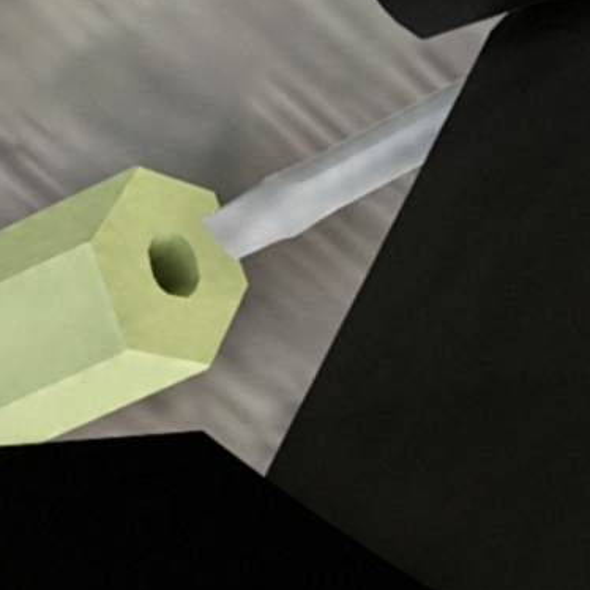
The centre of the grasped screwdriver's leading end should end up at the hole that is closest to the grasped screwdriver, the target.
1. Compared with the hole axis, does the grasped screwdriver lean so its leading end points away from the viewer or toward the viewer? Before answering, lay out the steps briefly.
Leading end at [218, 239]
10 mm back along its center line: [307, 193]
If it were straight, that would be at [302, 201]
The difference has a component of 7.6 px away from the viewer
At about 6.27 px/mm, that's 7.6 / 6.27 = 1.2 mm
Its back end leans asin(1.2 / 10) = 7° that way, so its leading end points toward the viewer
Final answer: toward

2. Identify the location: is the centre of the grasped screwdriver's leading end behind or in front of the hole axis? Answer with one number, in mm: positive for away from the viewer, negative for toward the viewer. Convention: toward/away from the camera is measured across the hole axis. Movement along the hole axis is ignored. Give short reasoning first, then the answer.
Leading end at [218, 239], hole at [174, 264]
Gap along the axis ≈ 8.3 mm
Pushed straight in, it lands at [149, 271]
Its miss has a component of 25.7 px toward the viewer
Scale that way ≈ 7.37 px/mm
Offset = 25.7 / 7.37 = 3.5 mm
Final answer: -3.5

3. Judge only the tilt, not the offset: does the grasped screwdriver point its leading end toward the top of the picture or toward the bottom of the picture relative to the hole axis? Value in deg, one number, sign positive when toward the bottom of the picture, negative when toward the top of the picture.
3

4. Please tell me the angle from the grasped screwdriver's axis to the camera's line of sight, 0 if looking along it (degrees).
60°

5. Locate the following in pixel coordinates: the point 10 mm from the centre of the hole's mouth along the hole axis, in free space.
[255, 227]
